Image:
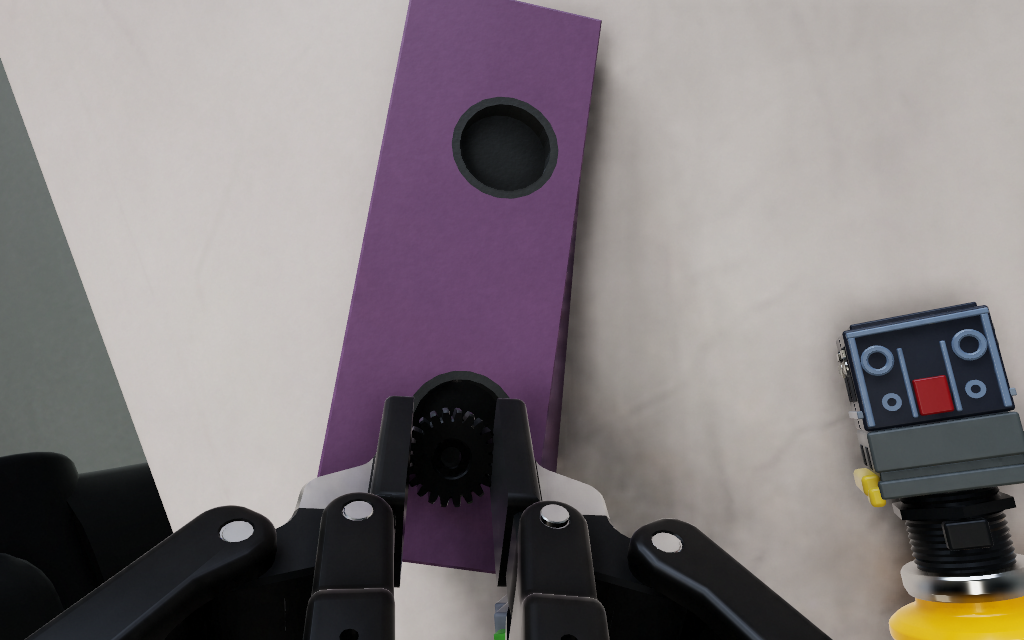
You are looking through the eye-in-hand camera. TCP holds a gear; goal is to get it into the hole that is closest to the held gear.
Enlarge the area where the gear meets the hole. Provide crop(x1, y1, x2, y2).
crop(340, 310, 600, 570)
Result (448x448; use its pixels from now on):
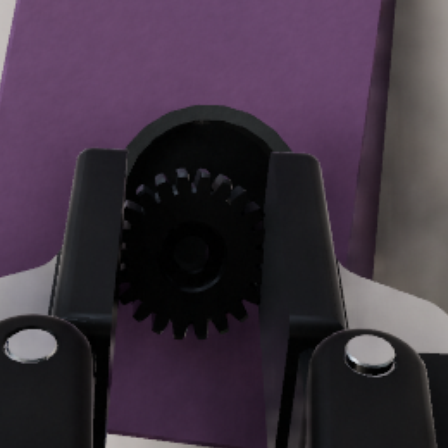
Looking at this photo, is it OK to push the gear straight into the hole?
Not yet. Swing the gear's back end 3° to the right and 7° toward the top of the picture, pivoting on its leading end. Move the gear 3.2 mm to the right and 6.0 mm toward the top of the picture. Then slide it straight in.
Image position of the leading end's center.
[189, 246]
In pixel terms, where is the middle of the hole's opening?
[208, 204]
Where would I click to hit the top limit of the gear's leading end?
[191, 167]
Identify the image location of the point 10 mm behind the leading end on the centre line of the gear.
[192, 254]
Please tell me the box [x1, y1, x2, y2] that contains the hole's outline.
[123, 120, 291, 290]
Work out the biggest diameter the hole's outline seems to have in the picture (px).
172
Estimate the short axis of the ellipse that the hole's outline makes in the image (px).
168
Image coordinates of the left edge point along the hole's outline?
[122, 203]
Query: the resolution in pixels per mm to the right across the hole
6.9
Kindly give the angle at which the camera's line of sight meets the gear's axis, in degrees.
7
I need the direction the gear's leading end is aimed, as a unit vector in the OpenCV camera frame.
[-0.11, 0.06, 0.99]
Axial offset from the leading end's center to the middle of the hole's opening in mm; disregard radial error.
Hard to tell from nearly end-on: probably 0 to 15 mm. A side view would help.
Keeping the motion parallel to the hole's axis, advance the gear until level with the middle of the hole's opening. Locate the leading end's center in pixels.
[186, 246]
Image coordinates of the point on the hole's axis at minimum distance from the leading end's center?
[212, 202]
